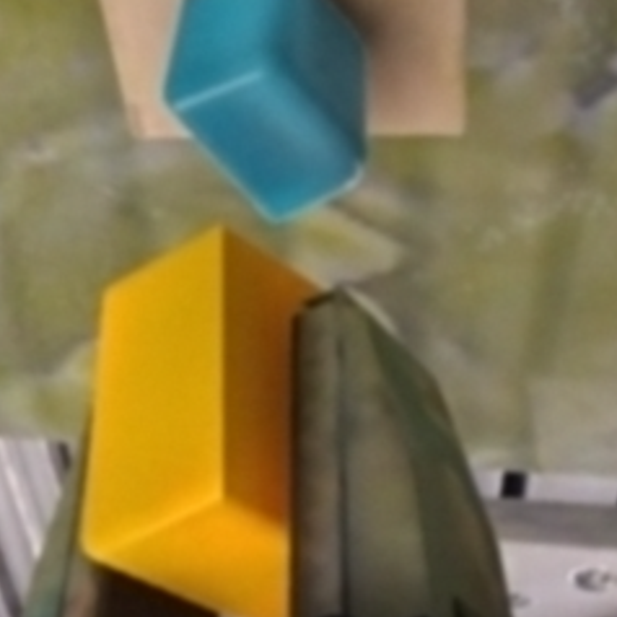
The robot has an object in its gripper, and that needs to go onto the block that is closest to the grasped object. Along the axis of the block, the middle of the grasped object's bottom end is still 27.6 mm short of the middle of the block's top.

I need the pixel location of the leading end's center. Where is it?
(253, 307)

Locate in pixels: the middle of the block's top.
(272, 151)

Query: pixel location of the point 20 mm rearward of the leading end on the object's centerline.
(258, 470)

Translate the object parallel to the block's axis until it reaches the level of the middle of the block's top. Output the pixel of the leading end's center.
(269, 143)

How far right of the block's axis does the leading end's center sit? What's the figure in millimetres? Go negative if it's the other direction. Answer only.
-1

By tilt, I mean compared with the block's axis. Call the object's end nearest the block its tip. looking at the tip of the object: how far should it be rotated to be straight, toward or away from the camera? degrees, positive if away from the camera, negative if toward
+2°

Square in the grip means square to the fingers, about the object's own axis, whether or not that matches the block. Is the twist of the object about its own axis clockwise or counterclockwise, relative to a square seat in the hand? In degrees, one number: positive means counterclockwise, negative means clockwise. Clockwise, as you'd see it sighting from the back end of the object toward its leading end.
6

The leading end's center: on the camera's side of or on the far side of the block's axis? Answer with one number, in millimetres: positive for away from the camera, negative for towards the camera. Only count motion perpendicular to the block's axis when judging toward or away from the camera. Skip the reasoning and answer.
-2

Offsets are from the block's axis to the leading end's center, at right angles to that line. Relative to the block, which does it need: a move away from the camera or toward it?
away

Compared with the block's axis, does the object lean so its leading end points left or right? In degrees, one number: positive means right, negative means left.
-6

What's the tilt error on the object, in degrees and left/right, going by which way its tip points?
6° left

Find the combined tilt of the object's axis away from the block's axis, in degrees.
7
